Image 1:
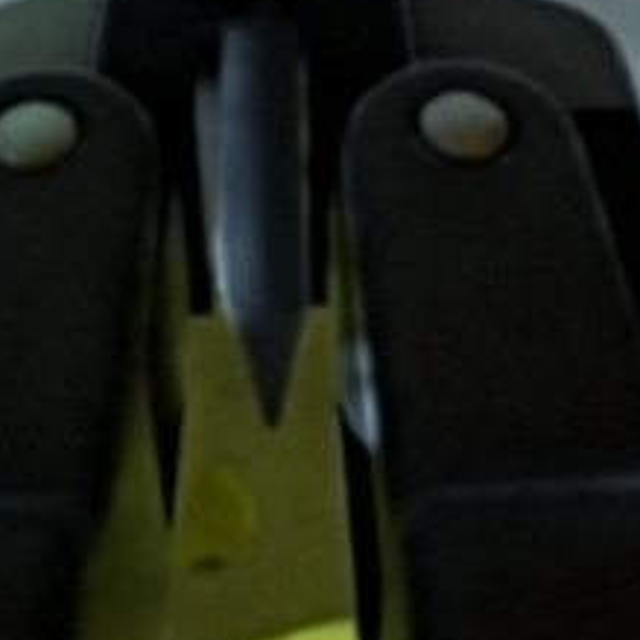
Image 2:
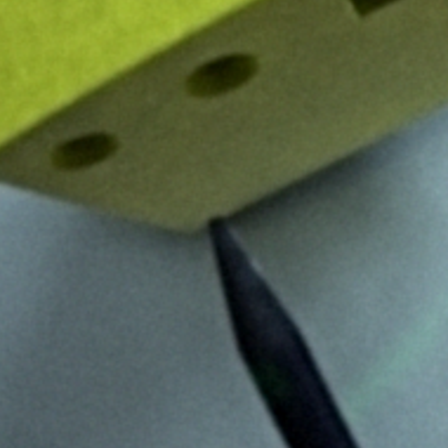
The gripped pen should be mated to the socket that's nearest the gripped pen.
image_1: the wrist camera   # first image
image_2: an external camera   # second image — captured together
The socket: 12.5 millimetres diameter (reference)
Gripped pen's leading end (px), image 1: (272, 419)
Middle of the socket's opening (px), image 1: (201, 516)
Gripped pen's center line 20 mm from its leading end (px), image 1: (268, 278)
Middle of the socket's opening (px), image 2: (221, 76)
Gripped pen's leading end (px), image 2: (213, 217)
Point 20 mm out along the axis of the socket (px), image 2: (268, 196)
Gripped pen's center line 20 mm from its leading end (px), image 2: (270, 344)
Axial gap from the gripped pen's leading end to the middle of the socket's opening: 19.3 mm
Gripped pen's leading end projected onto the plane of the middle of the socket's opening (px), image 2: (172, 102)
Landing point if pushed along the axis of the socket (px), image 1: (274, 499)

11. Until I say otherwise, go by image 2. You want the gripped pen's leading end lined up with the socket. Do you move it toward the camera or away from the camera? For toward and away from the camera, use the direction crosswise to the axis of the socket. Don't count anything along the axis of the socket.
Toward

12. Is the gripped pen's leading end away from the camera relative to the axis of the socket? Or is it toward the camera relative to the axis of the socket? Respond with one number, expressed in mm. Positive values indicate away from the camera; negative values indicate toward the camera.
2.6

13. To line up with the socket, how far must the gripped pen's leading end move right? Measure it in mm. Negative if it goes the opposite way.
8.6

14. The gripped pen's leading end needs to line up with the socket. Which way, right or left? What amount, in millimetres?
Right, 8.6 mm

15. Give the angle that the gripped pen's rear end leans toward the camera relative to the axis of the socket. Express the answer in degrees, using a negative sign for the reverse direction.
-14

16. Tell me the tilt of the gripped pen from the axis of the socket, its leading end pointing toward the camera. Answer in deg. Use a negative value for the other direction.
14

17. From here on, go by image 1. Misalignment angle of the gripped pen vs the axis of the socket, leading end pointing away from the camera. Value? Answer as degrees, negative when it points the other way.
-14

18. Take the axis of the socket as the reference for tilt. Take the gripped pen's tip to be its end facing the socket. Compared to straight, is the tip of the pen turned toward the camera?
Yes

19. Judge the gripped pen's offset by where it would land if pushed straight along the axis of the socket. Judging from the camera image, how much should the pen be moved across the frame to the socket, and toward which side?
8.9 mm toward the left

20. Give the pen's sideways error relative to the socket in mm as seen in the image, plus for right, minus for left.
+8.9 mm

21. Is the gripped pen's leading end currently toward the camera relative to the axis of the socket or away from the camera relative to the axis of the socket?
Away

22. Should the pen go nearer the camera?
Yes
